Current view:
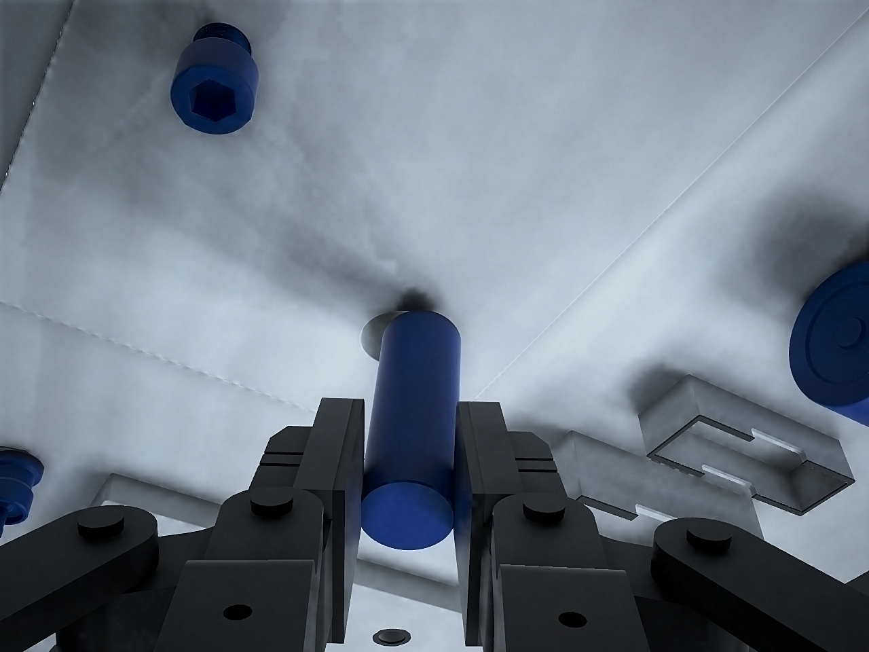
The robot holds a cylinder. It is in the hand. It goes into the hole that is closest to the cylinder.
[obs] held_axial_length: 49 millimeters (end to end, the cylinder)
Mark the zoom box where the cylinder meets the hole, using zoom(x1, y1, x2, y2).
zoom(170, 170, 600, 600)
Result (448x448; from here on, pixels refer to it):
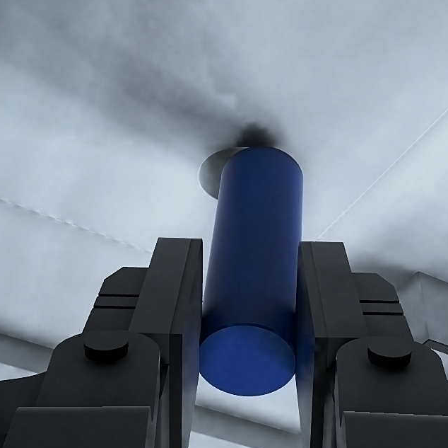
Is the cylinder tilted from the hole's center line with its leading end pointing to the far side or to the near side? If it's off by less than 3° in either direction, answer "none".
Far side
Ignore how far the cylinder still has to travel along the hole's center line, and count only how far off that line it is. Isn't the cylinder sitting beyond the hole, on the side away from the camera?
No
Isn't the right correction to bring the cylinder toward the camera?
No
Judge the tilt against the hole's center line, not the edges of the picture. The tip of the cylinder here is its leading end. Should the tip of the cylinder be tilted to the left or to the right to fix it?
The tip should be tilted to the left.
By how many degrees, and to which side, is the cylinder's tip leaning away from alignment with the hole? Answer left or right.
4 degrees, right
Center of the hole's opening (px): [240, 176]
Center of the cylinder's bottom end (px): [262, 178]
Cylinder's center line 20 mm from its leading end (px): [256, 243]
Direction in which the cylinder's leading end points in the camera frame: [0.04, -0.57, 0.82]
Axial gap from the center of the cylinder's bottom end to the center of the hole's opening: 4.9 mm
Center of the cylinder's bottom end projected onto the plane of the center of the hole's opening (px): [261, 160]
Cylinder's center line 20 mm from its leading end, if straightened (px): [264, 259]
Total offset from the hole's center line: 6.3 mm
